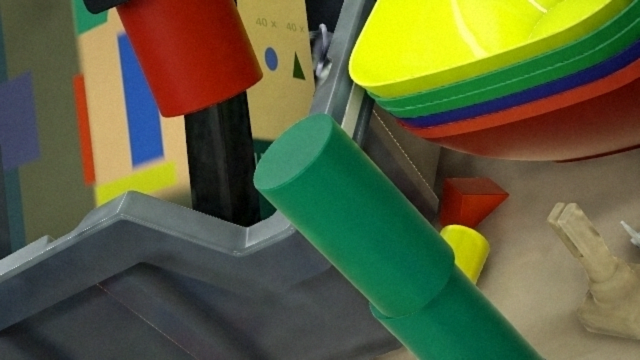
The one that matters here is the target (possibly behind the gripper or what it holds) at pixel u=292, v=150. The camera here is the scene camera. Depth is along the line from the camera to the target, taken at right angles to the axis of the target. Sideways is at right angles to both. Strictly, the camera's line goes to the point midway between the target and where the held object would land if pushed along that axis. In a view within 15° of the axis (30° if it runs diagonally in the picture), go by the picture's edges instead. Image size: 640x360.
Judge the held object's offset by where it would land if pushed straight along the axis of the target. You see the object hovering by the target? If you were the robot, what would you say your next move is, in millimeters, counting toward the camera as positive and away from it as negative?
-4.3 mm

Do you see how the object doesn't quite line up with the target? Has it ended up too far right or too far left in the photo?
It's ended up too far left.

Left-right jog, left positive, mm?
-5.1 mm

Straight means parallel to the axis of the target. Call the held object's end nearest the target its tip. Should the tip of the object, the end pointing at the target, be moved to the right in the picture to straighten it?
Yes

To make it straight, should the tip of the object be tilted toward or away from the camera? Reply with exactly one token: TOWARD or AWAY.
AWAY
